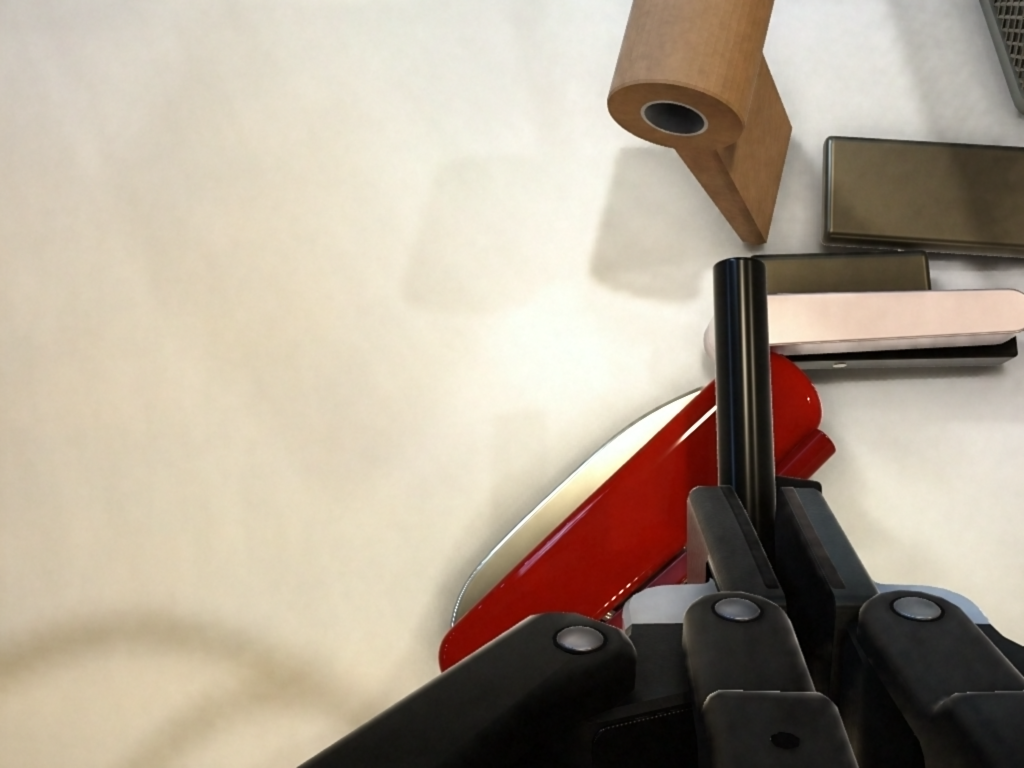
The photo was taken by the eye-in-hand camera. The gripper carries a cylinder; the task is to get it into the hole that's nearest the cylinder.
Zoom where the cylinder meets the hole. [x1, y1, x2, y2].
[560, 0, 1020, 460]
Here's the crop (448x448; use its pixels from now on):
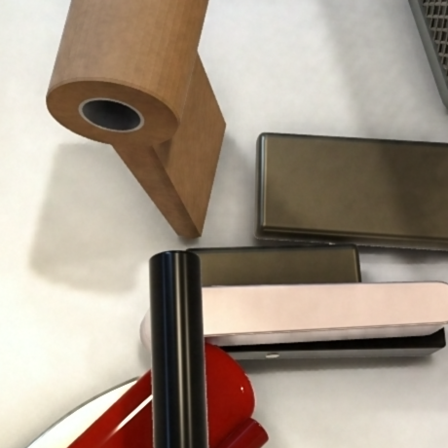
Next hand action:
Swing the cylinder's back end 13.9 degrees left, pivoting on its leading end. Shift the cylinder 16.1 mm left and 1.7 mm towards the camera. Then slide it straight in.
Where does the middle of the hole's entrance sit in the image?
(111, 115)
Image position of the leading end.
(174, 258)
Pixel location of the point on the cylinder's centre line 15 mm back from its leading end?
(177, 343)
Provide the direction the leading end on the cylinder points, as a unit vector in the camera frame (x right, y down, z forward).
[0.02, -0.97, 0.23]
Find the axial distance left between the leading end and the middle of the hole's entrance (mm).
22.4
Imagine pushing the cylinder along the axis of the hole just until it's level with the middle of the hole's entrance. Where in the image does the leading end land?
(201, 138)
